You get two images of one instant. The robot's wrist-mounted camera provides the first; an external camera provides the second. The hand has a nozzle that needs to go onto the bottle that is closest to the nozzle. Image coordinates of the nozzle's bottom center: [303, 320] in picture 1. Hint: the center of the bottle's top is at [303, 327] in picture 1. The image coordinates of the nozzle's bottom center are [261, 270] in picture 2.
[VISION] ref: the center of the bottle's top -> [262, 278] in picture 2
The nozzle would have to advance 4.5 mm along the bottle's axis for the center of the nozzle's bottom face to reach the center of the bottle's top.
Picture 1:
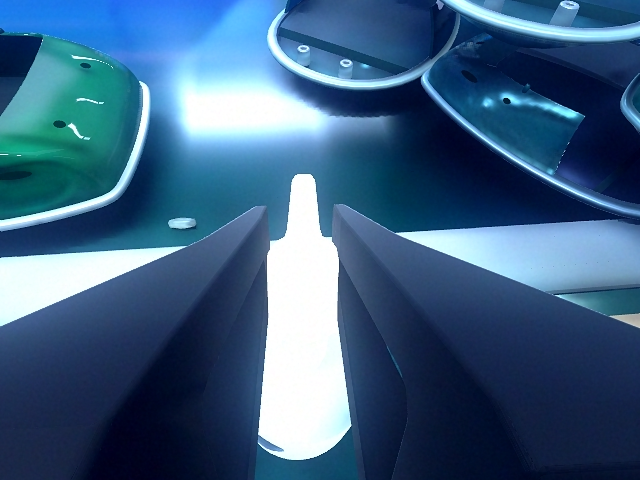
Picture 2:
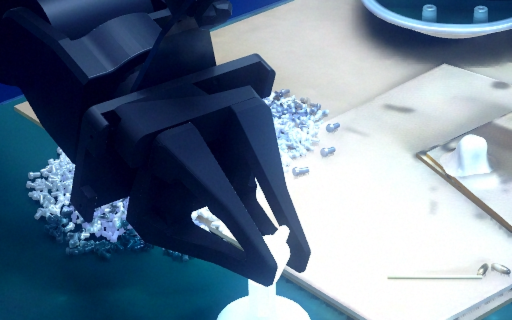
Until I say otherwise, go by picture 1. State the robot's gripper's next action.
Tilt the nozzle's top 3° right and 31° towards the camera, pivoting on its bottom. Then push it straight on.

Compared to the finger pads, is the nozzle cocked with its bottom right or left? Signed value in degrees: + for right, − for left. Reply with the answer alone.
1
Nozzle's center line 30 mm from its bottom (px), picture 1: [299, 203]
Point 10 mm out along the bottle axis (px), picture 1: [303, 310]
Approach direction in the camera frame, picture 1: [-0.04, 0.58, 0.81]
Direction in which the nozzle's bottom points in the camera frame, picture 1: [0.01, 0.92, 0.40]
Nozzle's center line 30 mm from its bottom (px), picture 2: [282, 236]
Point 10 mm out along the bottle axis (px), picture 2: [261, 260]
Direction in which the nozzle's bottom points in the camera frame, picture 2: [-0.31, 0.56, 0.76]
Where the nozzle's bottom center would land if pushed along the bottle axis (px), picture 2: [262, 278]
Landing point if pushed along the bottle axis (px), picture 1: [303, 328]

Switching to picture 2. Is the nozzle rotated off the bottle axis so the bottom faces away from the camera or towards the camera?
Away

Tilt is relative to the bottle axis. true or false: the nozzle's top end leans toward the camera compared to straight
true
